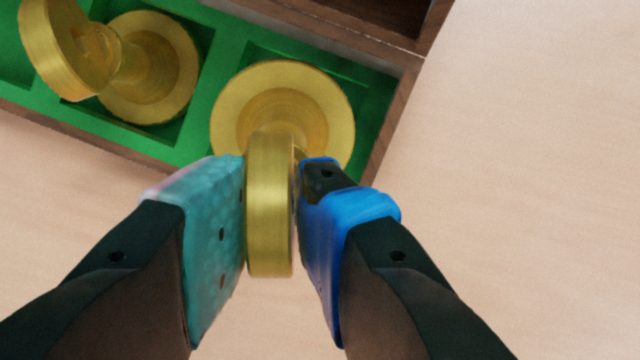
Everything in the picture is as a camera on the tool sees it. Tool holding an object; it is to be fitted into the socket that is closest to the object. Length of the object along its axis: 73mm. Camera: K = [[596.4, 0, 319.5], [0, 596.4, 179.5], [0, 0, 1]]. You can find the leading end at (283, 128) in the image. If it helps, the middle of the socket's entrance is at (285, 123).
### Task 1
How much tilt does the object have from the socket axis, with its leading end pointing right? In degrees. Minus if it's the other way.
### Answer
-5.8
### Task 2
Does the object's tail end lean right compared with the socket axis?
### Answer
Yes
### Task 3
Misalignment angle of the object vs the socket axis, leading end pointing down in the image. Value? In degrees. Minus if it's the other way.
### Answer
-14.3
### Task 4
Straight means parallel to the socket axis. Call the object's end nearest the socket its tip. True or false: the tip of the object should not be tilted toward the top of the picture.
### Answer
True
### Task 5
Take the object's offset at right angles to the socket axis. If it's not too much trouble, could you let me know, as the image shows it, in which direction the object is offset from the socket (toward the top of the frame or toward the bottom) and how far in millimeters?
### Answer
Toward the bottom of the frame, 2 mm
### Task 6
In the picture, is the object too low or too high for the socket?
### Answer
It's too low in the picture.
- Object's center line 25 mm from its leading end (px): (279, 153)
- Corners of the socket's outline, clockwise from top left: (247, 38), (369, 85), (322, 207), (203, 160)
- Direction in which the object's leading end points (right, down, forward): [-0.02, -0.33, 0.95]
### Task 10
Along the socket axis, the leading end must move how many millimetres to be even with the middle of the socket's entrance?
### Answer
Unclear when looking along the axis: about 19 to 40 mm. A side view would settle it.
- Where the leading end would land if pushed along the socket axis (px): (296, 128)
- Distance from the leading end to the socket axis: 4 mm
